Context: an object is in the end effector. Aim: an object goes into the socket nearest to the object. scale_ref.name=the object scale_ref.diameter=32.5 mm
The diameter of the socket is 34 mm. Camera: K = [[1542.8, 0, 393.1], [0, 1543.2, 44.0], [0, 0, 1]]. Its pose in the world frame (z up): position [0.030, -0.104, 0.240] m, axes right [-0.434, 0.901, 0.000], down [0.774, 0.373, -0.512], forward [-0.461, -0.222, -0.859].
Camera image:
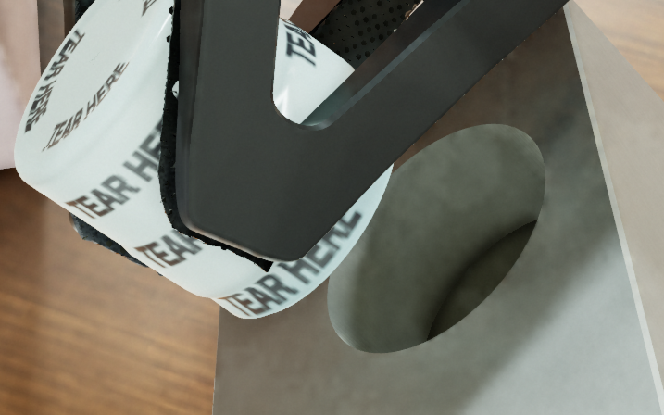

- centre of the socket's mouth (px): (432, 233)
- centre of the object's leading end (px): (311, 204)
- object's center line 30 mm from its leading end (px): (111, 69)
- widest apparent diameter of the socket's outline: 276 px
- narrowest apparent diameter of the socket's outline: 154 px
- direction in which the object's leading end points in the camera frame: [0.72, 0.55, 0.42]
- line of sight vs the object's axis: 64°
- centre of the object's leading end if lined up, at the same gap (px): (358, 164)
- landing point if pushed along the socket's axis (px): (387, 271)

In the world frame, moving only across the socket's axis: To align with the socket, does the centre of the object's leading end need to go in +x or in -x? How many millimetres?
-x, 6 mm

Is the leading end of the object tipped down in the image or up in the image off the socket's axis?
up

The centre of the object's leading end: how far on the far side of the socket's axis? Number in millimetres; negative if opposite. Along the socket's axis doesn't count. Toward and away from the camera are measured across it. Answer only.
2

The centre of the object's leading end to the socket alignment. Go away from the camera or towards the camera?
towards

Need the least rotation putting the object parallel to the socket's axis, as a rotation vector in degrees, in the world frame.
[-6, -4, -3]

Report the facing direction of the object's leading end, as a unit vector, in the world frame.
[-0.09, 0.76, -0.64]

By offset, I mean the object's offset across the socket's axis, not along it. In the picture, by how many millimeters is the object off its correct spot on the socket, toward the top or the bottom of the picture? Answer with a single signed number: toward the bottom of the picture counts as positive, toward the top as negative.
+7 mm

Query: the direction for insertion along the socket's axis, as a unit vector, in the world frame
[0.00, 0.69, -0.72]

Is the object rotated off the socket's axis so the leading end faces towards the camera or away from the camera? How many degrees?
towards, 3°

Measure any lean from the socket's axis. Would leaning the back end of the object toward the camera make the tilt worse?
No
